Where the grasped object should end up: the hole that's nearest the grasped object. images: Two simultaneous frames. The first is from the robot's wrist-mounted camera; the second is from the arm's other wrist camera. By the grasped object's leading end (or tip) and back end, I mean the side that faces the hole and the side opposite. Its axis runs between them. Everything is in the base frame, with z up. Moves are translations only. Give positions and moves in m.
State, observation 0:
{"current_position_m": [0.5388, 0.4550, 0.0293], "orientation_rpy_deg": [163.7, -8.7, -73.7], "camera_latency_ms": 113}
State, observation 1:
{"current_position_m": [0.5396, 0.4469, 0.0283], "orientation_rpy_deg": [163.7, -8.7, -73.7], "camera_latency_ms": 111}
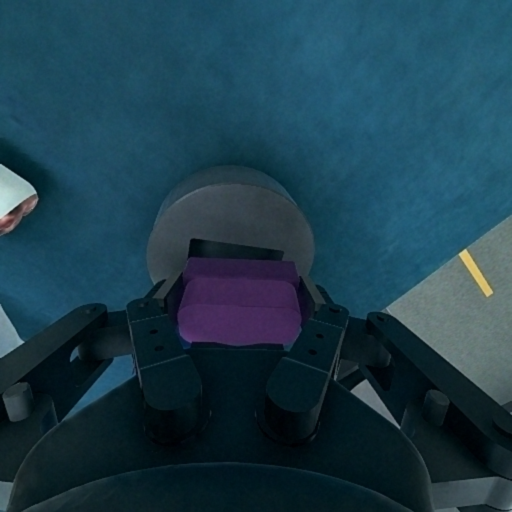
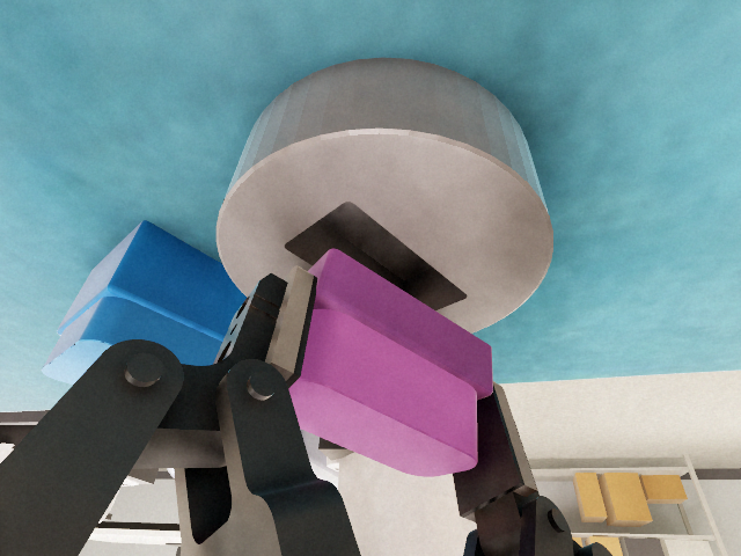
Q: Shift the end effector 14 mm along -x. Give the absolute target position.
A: [0.5256, 0.4469, 0.0283]
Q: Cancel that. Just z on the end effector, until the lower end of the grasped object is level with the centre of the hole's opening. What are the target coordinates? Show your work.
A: Now at [0.5396, 0.4469, 0.0283]
Move by [0.0000, 0.0000, -0.0209]
x: 0.5396 + 0.0000 = 0.5396
y: 0.4469 + 0.0000 = 0.4469
z: 0.0283 - 0.0209 = 0.0074
So: [0.5396, 0.4469, 0.0074]
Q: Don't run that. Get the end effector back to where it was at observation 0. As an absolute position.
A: [0.5388, 0.4550, 0.0293]
